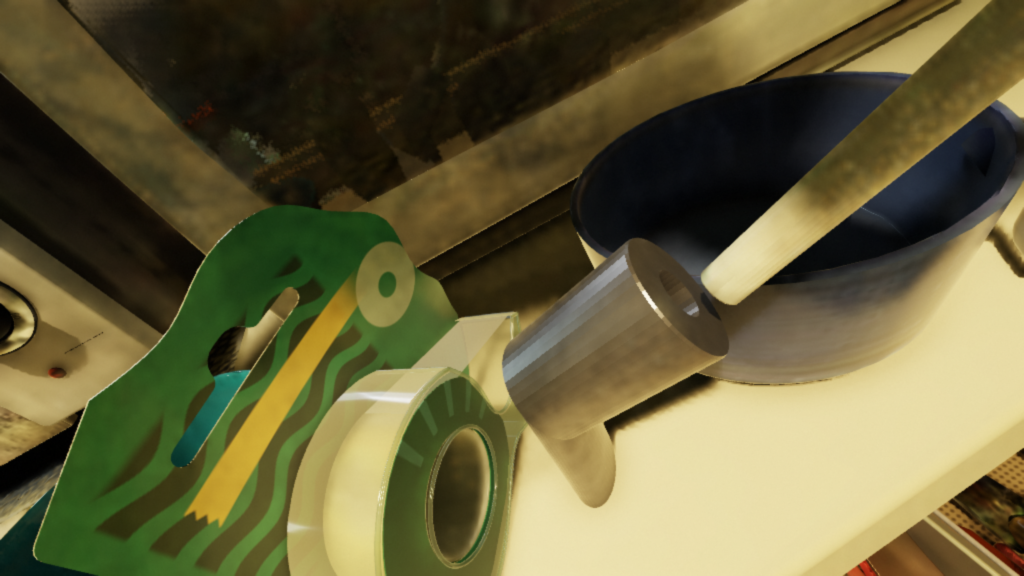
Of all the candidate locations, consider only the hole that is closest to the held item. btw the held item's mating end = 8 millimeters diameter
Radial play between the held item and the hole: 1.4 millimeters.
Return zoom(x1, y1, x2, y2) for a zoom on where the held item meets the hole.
zoom(630, 160, 880, 410)
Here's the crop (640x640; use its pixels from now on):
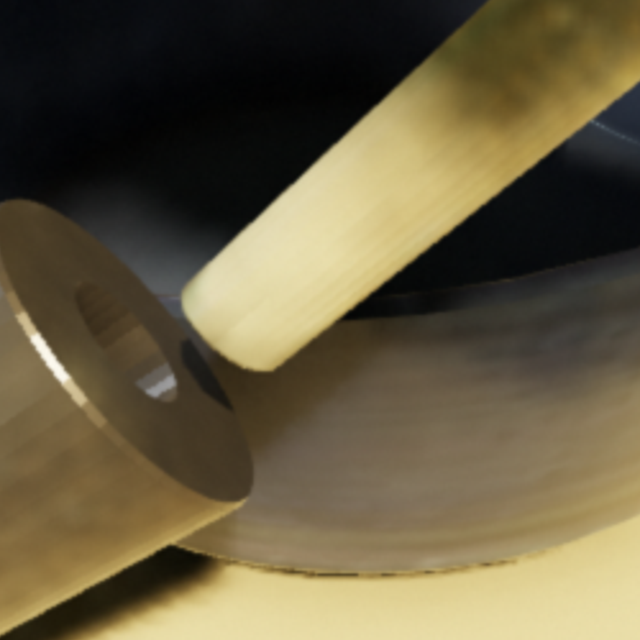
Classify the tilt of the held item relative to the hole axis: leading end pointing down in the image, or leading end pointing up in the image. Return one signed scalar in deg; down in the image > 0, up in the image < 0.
7
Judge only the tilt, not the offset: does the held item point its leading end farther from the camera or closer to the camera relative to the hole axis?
farther
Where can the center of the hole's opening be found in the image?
(126, 339)
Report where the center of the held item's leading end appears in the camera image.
(226, 328)
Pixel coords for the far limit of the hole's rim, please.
(145, 328)
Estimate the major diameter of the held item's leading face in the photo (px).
121
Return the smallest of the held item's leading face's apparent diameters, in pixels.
54
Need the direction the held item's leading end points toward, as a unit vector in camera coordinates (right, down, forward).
[-0.36, 0.62, 0.69]
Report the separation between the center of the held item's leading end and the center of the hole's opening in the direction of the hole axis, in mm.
5.8
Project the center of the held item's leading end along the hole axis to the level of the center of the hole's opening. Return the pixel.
(156, 374)
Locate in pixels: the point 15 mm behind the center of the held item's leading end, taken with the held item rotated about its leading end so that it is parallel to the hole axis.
(441, 188)
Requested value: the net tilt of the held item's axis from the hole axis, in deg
15
